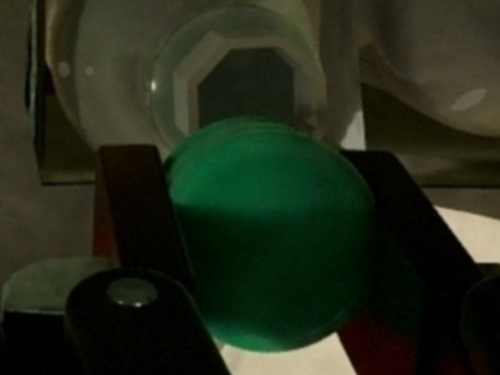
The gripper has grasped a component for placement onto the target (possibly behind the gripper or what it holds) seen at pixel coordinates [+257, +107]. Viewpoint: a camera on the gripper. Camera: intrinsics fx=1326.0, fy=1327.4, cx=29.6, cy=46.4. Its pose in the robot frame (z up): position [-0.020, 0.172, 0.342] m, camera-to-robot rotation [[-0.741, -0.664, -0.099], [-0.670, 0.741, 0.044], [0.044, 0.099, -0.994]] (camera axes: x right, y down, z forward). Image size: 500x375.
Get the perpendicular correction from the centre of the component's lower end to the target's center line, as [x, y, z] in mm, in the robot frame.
[4.2, -11.6, 0.0]

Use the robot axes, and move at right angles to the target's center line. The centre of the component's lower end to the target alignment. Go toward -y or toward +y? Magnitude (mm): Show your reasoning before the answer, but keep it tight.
Move to the right ≈ 4.7 mm, along [-0.74, -0.67, 0.00]
Move toward the bottom of the picture ≈ -11.4 mm, along [-0.67, 0.74, 0.00]
y: 4.7 × -0.67 + -11.4 × 0.74 = -11.6 mm
So: 11.6 mm -y

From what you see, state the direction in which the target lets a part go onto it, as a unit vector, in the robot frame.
[0.00, 0.00, -1.00]

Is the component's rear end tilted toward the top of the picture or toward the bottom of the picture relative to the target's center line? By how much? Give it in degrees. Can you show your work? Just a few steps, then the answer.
Leading end at [247, 218]
10 mm back along its center line: [262, 234]
If it were straight, that would be at [265, 237]
The difference has a component of 3.5 px toward the top of the picture
At about 8.42 px/mm, that's 3.5 / 8.42 = 0.4 mm
Its rear end leans asin(0.4 / 10) = 2° that way, so its leading end points toward the bottom of the picture
So: 2° up

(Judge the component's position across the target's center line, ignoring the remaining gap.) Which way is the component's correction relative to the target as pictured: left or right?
Right

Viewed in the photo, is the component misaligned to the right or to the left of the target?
Left

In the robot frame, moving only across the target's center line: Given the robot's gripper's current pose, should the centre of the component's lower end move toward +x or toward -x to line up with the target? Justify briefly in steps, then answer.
Move to the right ≈ 4.7 mm, along [-0.74, -0.67, 0.00]
Move toward the bottom of the picture ≈ -11.4 mm, along [-0.67, 0.74, 0.00]
x: 4.7 × -0.74 + -11.4 × -0.67 = 4.2 mm
So: +x

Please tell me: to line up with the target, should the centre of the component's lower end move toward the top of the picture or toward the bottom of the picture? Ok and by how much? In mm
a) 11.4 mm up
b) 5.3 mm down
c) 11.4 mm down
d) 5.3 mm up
a

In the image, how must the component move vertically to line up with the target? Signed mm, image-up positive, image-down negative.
+11.4 mm

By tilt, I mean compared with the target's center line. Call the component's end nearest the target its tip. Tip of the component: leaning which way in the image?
Right

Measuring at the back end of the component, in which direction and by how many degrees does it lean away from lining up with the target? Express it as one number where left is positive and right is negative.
+2°

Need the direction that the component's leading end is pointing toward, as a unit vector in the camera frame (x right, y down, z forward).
[-0.01, -0.06, 1.00]

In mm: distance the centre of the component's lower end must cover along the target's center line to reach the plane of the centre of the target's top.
Can't tell exactly from nearly end-on: about 3 to 23 mm. A side view would settle it.

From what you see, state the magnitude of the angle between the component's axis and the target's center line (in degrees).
3
